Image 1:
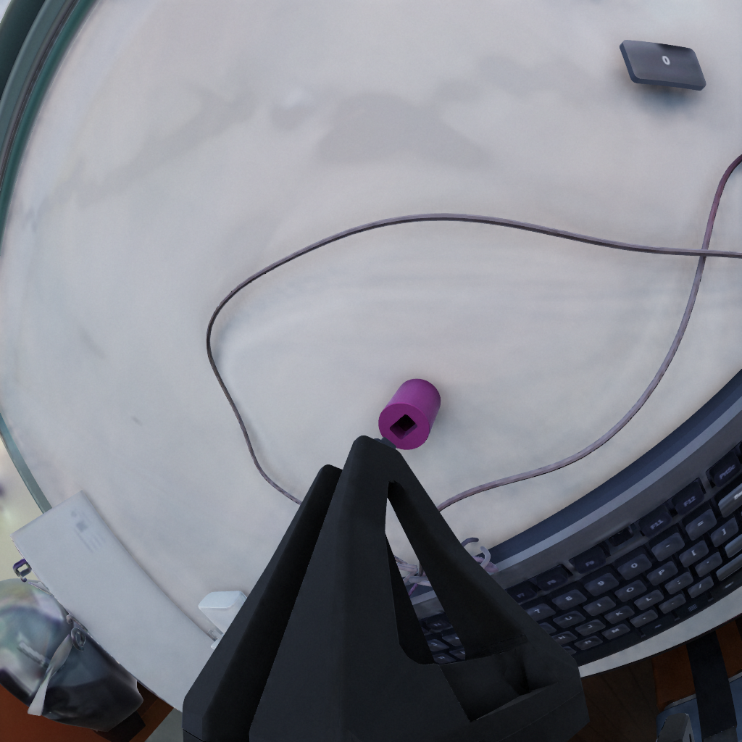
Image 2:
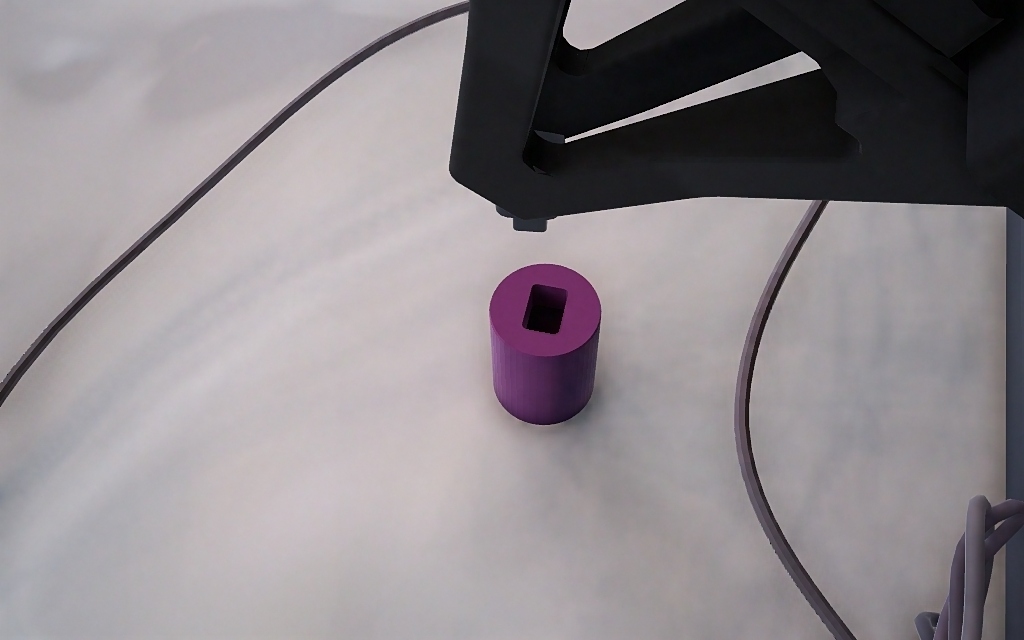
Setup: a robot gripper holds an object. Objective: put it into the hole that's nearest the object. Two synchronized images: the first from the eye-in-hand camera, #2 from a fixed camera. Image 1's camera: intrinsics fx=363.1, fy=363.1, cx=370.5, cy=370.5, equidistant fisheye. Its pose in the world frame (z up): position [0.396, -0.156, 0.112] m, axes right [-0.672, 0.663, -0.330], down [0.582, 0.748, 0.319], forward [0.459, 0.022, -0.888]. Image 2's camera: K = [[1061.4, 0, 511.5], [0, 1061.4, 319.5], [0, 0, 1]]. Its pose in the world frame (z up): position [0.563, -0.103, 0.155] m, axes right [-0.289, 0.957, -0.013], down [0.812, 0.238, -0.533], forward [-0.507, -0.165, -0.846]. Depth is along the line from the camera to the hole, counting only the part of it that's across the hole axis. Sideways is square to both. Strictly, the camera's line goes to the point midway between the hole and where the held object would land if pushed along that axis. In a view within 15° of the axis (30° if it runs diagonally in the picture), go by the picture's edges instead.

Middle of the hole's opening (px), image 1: [403, 427]
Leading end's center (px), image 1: [382, 449]
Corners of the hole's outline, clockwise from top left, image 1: [388, 428], [405, 413], [418, 426], [400, 440]
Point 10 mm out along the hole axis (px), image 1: [396, 440]
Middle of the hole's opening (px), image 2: [545, 308]
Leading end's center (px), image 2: [531, 210]
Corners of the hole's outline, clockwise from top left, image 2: [532, 283], [569, 289], [558, 335], [520, 328]
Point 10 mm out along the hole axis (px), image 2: [546, 277]
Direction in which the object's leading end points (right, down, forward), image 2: [0.02, 0.55, 0.84]
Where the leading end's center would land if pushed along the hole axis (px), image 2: [531, 292]
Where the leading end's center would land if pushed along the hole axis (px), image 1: [402, 417]
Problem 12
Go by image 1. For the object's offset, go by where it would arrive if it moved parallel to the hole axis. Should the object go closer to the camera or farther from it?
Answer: Farther
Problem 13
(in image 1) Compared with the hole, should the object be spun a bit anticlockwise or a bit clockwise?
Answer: clockwise
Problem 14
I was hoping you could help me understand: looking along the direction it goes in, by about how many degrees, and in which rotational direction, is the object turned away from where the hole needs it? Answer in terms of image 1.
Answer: 7.3° counterclockwise
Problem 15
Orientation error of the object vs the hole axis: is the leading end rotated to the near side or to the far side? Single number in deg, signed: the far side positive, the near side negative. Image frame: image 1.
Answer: 0.9
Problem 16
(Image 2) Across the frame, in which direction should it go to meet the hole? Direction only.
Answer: right
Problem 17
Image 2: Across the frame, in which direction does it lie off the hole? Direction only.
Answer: left
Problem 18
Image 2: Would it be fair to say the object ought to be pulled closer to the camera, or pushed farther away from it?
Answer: pulled
